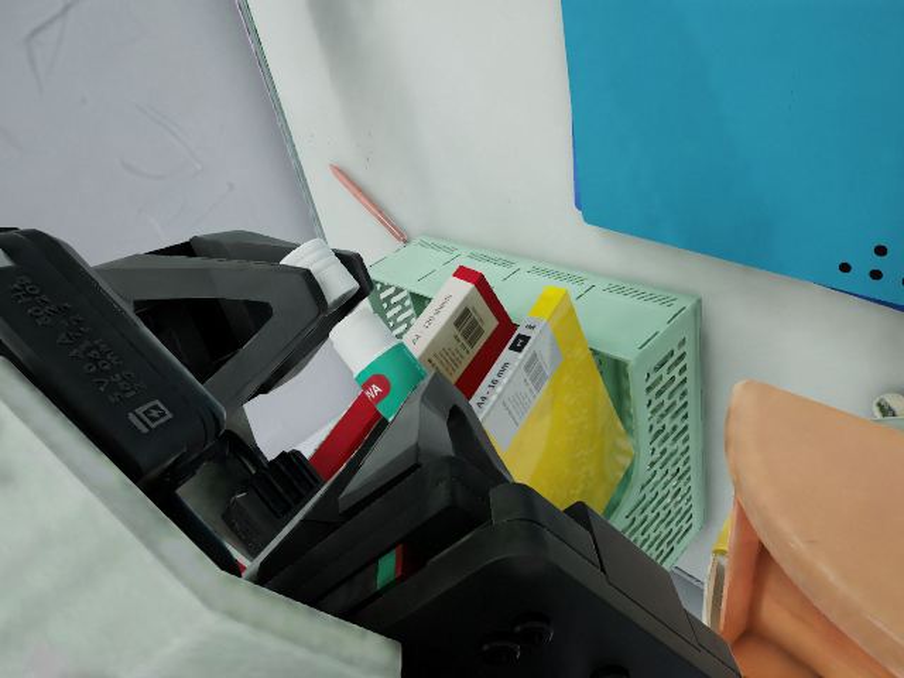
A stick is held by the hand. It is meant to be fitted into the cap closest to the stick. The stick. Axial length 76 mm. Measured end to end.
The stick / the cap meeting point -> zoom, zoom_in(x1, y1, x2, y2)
zoom_in(250, 270, 440, 460)
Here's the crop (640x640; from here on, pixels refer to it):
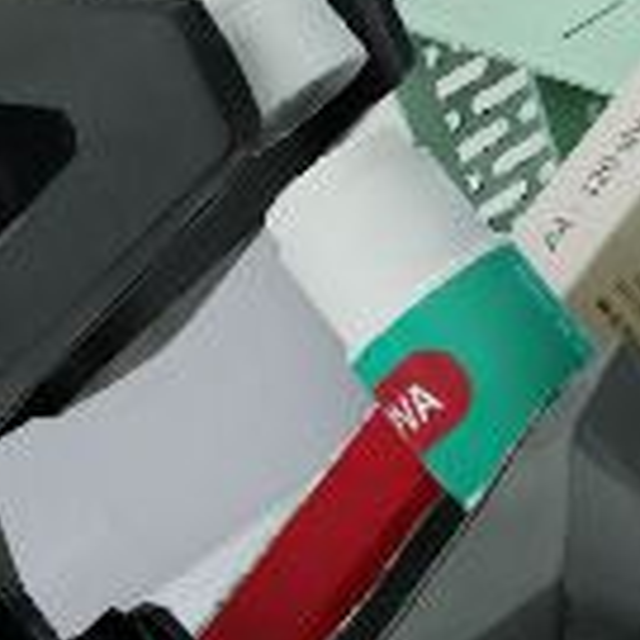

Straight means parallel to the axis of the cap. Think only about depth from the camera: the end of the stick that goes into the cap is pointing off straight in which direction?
Away from the camera

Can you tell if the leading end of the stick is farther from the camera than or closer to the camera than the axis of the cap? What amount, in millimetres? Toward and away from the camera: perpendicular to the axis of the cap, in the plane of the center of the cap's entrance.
Hard to tell from this view: somewhere between 13.0 mm closer and 0.0 mm. I'd look again from closer, or from another side.
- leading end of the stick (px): (328, 171)
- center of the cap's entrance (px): (287, 115)
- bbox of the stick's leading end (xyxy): [260, 119, 395, 223]
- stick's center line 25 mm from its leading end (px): (490, 378)
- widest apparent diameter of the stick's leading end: 166 px
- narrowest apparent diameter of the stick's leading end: 33 px
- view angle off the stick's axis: 78.7°
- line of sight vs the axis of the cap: 81.5°

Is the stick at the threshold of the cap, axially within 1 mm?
no
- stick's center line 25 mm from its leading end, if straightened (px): (491, 377)
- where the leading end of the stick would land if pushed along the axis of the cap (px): (281, 111)
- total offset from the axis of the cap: 4.8 mm
